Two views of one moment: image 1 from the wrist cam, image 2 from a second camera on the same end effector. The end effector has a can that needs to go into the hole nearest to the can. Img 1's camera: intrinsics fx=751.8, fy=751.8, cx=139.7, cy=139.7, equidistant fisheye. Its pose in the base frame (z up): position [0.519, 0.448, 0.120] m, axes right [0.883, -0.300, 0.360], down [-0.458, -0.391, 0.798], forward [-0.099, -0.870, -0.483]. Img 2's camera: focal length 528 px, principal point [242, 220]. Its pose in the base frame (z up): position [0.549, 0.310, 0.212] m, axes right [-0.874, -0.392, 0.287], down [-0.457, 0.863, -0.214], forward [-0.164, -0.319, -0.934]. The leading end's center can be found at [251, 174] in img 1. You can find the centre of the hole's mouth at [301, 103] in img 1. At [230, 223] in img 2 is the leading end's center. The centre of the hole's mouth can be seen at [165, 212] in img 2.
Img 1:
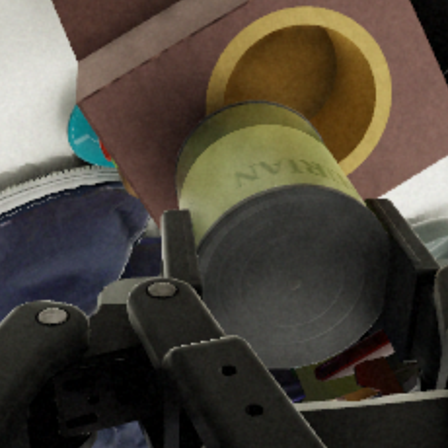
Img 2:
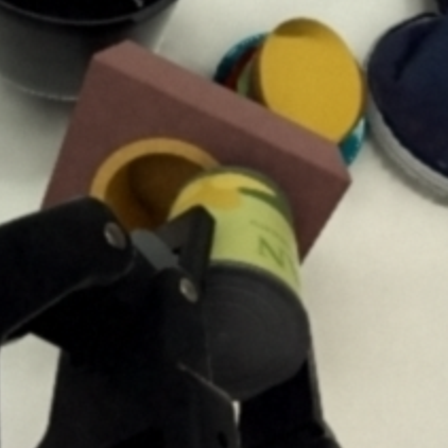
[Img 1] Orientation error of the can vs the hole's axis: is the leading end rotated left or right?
Right
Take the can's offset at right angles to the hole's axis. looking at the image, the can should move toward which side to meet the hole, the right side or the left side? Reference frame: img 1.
the right side
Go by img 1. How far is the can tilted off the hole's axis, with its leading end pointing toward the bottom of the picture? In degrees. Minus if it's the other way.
0
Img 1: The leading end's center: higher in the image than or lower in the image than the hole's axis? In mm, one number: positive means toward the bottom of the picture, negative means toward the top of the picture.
19.1
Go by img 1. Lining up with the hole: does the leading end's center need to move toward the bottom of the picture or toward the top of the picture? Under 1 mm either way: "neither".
Up
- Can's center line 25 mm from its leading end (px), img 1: [266, 211]
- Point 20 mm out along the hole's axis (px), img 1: [322, 125]
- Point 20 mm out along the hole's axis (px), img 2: [154, 237]
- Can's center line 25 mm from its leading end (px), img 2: [228, 261]
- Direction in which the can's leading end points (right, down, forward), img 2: [0.02, -0.46, 0.89]
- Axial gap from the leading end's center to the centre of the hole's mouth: 4.9 mm
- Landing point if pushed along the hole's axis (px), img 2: [231, 218]
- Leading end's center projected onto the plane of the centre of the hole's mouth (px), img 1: [248, 167]
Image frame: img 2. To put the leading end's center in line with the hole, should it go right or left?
Left
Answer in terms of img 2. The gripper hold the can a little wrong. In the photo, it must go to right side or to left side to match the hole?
Left side
